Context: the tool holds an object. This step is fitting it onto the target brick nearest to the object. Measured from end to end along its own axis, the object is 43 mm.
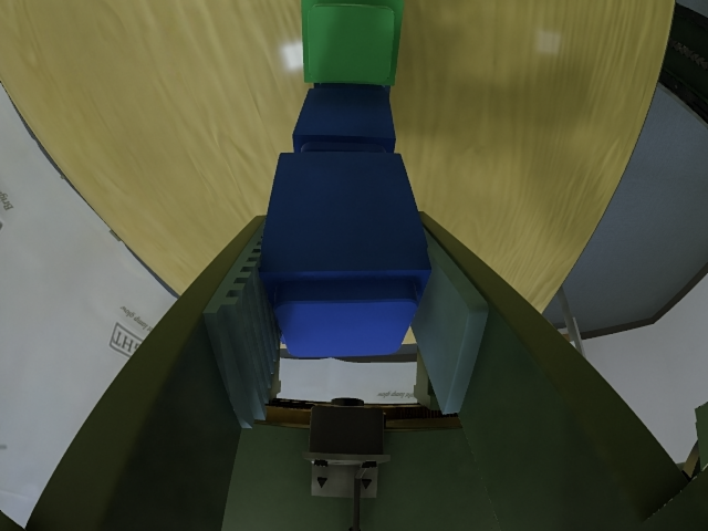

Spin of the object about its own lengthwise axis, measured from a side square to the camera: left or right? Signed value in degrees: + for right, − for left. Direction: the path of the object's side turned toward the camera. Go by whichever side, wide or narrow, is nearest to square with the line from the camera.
3
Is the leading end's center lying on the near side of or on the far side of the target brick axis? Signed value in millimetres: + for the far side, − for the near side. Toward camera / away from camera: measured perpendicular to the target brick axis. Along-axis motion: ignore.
-4
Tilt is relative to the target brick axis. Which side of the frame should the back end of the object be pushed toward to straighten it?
Left
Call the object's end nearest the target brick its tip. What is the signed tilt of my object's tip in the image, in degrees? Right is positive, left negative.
-4°
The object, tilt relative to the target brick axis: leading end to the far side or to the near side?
Far side
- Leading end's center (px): [339, 197]
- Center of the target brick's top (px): [342, 184]
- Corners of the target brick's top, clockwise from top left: [297, 149], [388, 152], [379, 215], [303, 212]
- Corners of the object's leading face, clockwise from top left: [279, 152], [401, 152], [386, 234], [290, 235]
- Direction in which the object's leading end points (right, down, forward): [-0.06, -0.79, 0.60]
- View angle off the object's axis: 40 degrees
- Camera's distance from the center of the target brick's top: 10.3 cm
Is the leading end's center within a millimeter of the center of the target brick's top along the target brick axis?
No
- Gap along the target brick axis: 11 mm
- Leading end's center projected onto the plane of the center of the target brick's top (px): [341, 175]
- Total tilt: 5 degrees
